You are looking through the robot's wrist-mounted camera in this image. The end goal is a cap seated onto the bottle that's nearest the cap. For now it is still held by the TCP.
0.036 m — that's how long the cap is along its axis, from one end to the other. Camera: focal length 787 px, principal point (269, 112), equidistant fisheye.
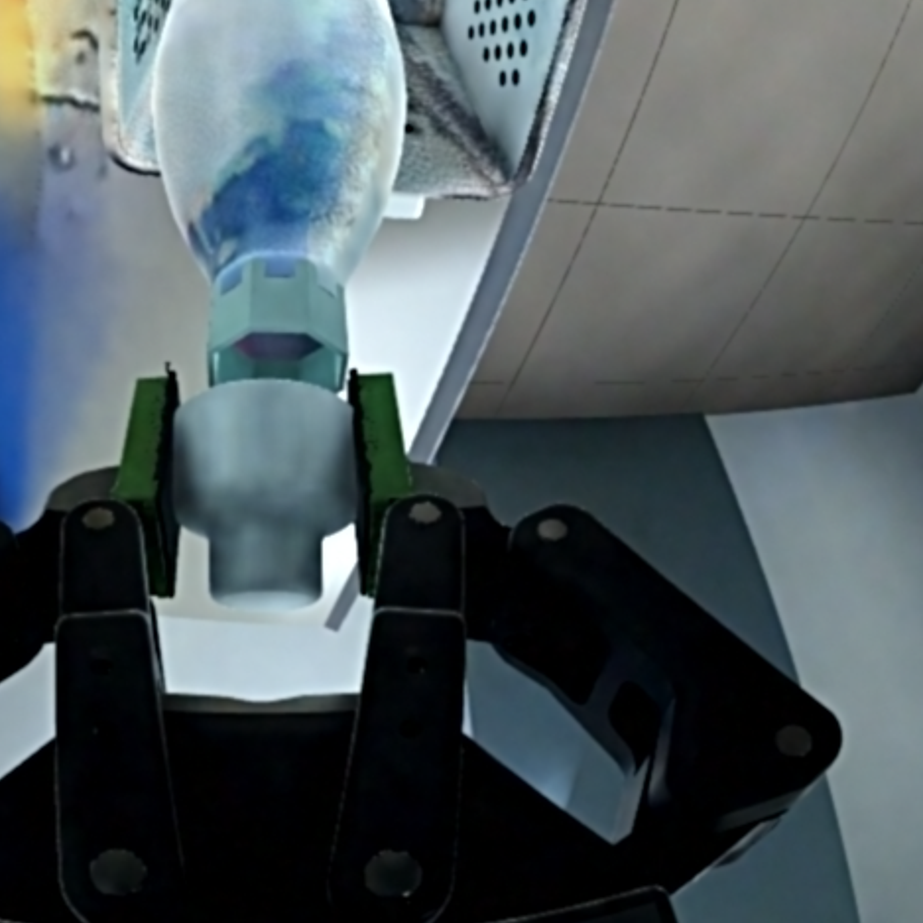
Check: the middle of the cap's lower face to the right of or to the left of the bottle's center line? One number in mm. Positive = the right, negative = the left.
-2

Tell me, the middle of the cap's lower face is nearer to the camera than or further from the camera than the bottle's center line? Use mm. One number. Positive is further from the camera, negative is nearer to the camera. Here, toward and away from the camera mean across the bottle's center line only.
2

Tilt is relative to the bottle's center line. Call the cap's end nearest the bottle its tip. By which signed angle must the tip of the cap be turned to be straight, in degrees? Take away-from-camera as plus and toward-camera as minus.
+8°
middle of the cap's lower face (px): (265, 420)
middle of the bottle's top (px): (277, 372)
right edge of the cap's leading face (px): (356, 418)
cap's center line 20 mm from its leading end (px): (265, 517)
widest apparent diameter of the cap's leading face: 182 px
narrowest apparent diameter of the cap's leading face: 80 px
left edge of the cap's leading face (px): (174, 418)
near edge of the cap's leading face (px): (265, 375)
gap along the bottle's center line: 10 mm
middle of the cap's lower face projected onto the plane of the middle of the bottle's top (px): (266, 378)
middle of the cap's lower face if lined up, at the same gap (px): (276, 414)
